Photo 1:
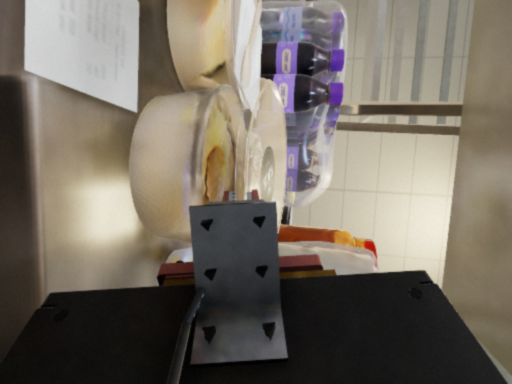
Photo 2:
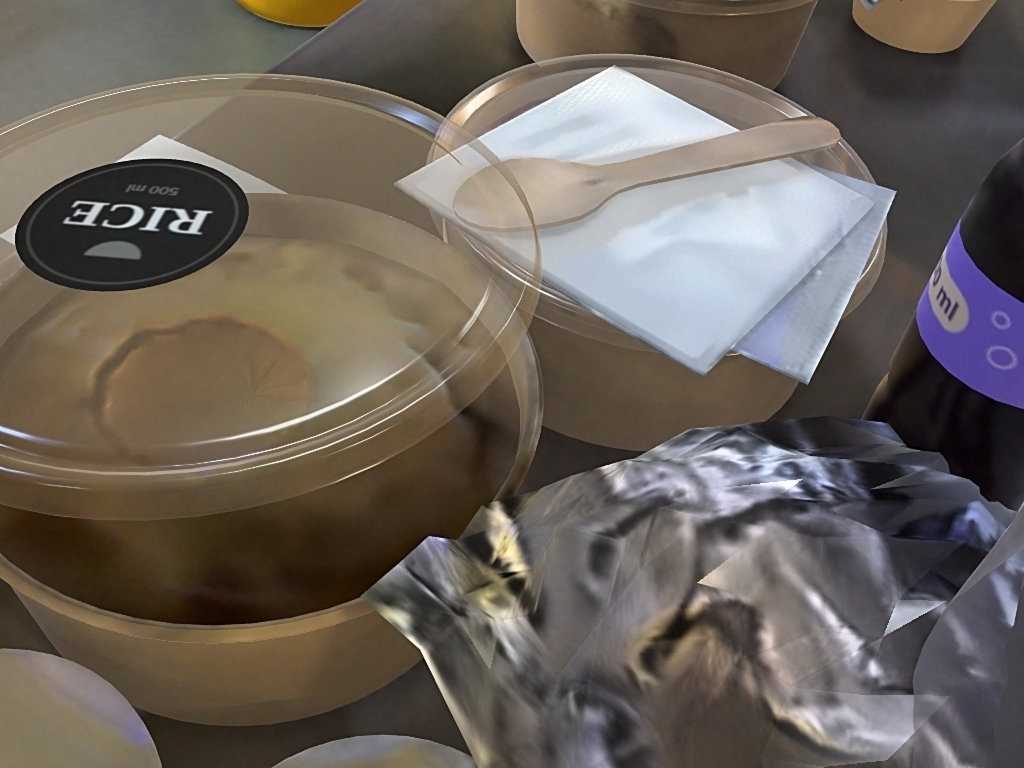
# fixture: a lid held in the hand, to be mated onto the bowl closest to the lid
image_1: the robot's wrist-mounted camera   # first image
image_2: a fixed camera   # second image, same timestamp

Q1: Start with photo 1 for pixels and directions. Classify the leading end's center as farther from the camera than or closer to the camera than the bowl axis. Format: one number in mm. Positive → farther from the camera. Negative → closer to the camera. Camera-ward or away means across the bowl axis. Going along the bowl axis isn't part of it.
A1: -8
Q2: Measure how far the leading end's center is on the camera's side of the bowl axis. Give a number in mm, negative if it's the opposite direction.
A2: 8
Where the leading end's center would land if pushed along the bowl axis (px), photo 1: (227, 170)
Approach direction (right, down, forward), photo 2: [-0.10, 0.68, 0.73]
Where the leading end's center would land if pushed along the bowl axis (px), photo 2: (222, 359)
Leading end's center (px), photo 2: (208, 258)
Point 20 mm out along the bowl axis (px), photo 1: (251, 171)
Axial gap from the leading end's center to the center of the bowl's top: 32 mm
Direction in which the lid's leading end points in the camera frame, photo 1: [-0.96, -0.06, 0.26]
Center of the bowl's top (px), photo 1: (229, 170)
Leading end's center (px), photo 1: (264, 172)
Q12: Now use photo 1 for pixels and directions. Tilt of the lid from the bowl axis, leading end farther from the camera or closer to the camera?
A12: Farther
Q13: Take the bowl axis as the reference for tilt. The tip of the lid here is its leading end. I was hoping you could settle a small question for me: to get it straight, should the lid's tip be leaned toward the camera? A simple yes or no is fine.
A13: Yes
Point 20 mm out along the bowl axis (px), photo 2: (241, 312)
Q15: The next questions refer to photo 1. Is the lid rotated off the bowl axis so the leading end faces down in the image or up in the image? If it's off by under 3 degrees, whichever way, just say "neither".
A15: neither
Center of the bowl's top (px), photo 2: (248, 372)
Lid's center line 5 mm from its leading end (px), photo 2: (204, 240)
